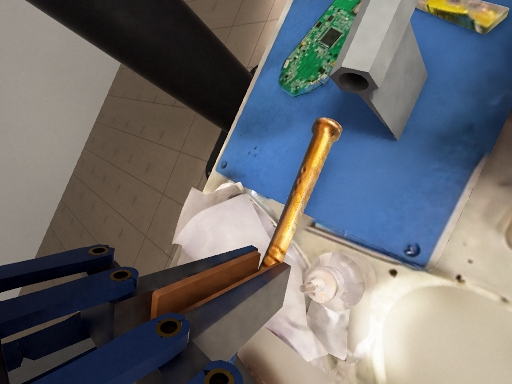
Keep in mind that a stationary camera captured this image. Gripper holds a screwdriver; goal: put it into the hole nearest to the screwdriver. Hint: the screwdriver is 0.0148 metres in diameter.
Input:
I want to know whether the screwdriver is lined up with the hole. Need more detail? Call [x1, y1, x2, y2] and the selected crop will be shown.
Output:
[210, 20, 410, 220]
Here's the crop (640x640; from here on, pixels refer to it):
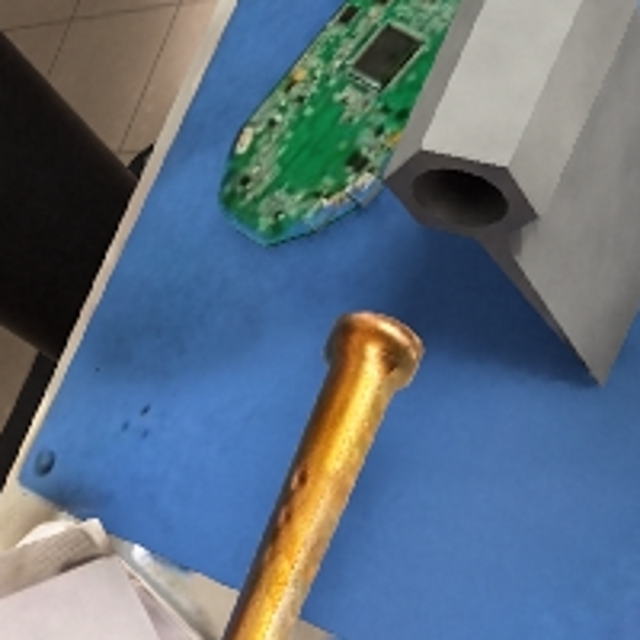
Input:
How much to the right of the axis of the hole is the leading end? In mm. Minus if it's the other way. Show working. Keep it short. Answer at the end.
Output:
Leading end at [380, 330], hole at [458, 198]
Gap along the axis ≈ 24.1 mm
Pushed straight in, it lands at [442, 192]
Its miss has a component of 17.8 px left
Scale that way ≈ 6.35 px/mm
Offset = 17.8 / 6.35 = 2.8 mm
=> -2.8
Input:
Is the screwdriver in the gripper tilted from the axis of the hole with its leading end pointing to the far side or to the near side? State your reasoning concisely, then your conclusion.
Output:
If it were straight, the screwdriver would be seen about 70° from end-on
It's seen about 65° from end-on
Its tail end leans 70 - 65 = 5° to the near side, so its leading end points to the far side
=> Far side
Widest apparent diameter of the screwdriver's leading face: 93 px
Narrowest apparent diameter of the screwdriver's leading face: 42 px
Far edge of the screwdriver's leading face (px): [373, 349]
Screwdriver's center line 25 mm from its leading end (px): [322, 471]
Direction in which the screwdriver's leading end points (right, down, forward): [0.39, -0.92, 0.09]
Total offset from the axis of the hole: 2.8 mm
